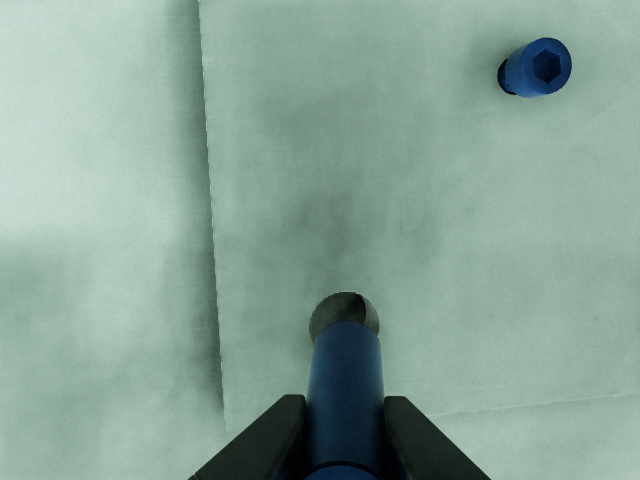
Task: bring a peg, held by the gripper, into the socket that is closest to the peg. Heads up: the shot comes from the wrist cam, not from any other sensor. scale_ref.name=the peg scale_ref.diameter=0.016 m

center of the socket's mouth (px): (344, 326)
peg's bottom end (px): (347, 349)
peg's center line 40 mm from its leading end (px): (343, 464)
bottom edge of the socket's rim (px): (344, 361)
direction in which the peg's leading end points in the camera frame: [0.06, -0.33, 0.94]
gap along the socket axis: 5 mm
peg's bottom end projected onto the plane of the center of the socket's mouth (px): (342, 343)
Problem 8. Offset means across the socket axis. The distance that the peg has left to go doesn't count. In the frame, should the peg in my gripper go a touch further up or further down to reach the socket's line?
up
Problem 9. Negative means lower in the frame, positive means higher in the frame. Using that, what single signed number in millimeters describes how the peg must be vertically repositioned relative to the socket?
+4 mm
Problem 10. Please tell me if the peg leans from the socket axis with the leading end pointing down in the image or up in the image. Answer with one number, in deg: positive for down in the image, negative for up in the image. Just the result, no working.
-12.8
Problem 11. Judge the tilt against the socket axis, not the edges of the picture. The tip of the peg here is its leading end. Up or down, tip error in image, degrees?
Up 12.8°
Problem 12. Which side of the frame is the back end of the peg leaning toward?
Left
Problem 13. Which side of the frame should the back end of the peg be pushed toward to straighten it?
Right
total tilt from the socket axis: 17.9 degrees
